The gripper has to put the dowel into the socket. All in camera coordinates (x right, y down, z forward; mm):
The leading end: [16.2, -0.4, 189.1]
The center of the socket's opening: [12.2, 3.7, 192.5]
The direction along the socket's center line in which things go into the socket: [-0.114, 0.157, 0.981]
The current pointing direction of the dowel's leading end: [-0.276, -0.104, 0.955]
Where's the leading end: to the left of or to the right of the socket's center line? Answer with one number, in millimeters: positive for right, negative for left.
+3.5
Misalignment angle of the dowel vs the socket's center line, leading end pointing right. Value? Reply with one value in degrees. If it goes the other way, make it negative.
-10
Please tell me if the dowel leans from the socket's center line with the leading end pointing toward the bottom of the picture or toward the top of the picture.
up
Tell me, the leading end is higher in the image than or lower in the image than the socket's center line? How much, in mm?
higher, 3.5 mm
